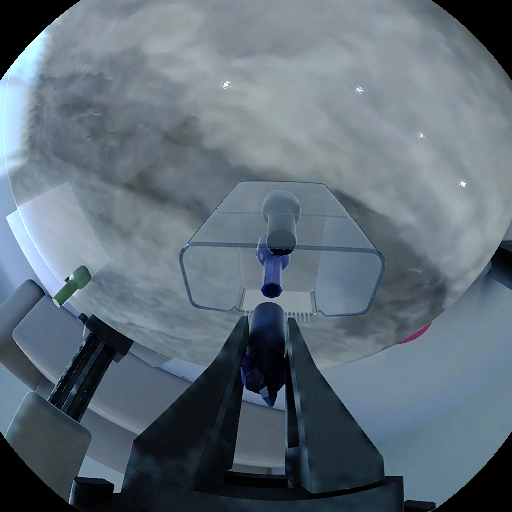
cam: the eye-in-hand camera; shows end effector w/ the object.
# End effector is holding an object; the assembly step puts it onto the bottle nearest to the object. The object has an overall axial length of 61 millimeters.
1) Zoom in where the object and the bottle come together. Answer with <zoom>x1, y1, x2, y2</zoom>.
<zoom>170, 240, 340, 410</zoom>
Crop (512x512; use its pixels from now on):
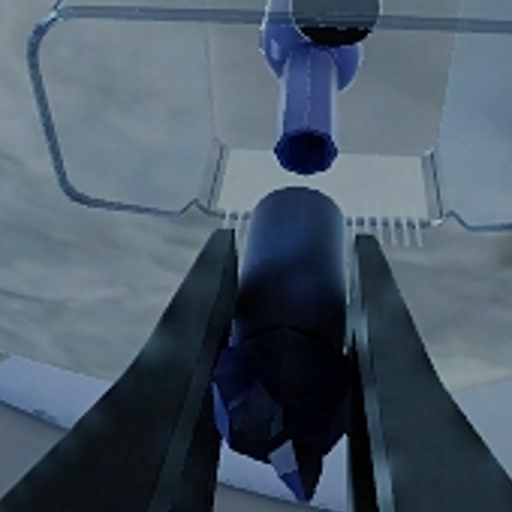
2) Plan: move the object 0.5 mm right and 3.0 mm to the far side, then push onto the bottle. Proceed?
No. Tilt the object's rear end 14° to the far side, pivoting on its leading end. Then make that move, and guide it straight on.
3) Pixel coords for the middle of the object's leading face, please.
(297, 227)
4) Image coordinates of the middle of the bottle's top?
(305, 152)
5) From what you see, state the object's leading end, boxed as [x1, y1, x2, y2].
[248, 185, 346, 266]
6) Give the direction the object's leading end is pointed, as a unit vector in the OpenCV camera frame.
[0.10, -0.30, 0.95]
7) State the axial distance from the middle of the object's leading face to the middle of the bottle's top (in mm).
27.9 mm
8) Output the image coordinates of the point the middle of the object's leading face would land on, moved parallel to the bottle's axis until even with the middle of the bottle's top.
(304, 143)
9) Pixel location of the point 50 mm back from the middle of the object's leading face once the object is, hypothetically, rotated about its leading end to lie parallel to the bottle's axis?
(276, 450)
